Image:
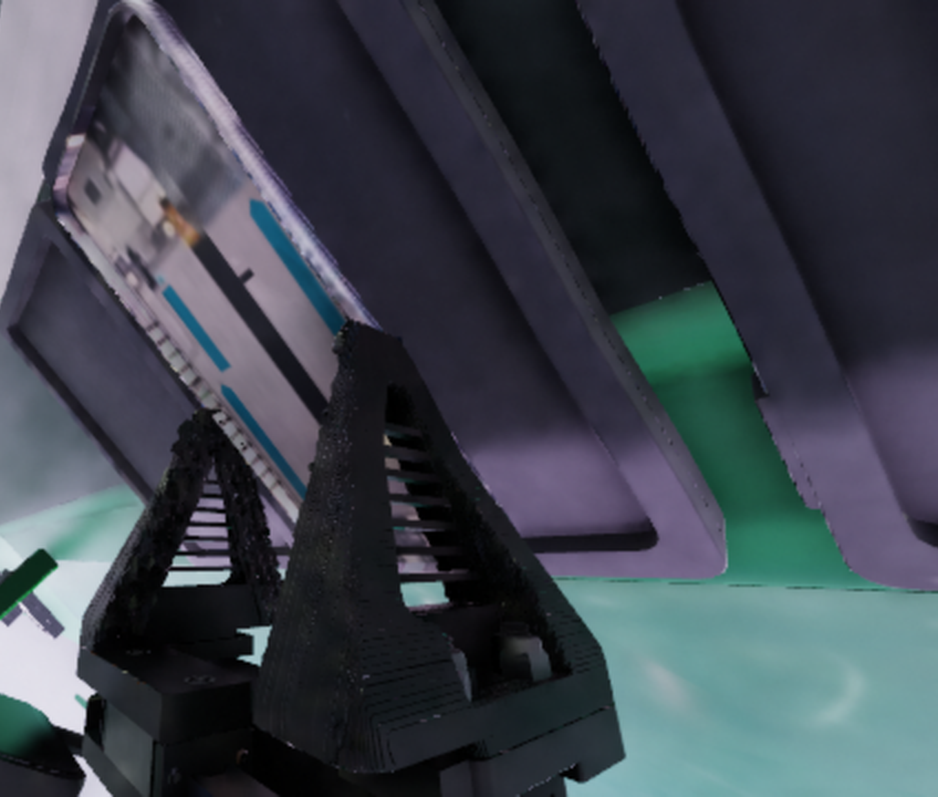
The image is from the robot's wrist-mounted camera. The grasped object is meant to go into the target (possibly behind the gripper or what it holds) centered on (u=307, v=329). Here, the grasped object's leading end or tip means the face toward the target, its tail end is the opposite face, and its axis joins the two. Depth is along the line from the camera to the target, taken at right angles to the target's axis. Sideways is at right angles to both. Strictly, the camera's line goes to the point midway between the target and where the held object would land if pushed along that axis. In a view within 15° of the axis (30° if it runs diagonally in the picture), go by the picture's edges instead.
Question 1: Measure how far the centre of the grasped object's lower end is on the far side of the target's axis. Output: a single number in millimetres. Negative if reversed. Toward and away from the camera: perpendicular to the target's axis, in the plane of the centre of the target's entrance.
-15.0
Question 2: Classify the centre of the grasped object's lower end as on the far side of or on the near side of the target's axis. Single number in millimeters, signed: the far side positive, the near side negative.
-15.0
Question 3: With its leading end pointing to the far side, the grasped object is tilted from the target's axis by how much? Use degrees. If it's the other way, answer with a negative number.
-1
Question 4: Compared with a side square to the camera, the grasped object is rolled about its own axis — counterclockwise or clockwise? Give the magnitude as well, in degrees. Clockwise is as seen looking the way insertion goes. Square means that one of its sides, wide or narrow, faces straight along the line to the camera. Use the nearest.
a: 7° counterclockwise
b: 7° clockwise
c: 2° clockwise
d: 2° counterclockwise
b
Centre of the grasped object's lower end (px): (274, 356)
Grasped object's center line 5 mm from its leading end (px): (265, 365)
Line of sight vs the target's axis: 43°
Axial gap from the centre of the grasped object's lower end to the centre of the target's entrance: 35.2 mm
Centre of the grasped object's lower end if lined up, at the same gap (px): (252, 378)
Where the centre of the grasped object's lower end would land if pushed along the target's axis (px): (330, 307)
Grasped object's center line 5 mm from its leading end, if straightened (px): (265, 365)
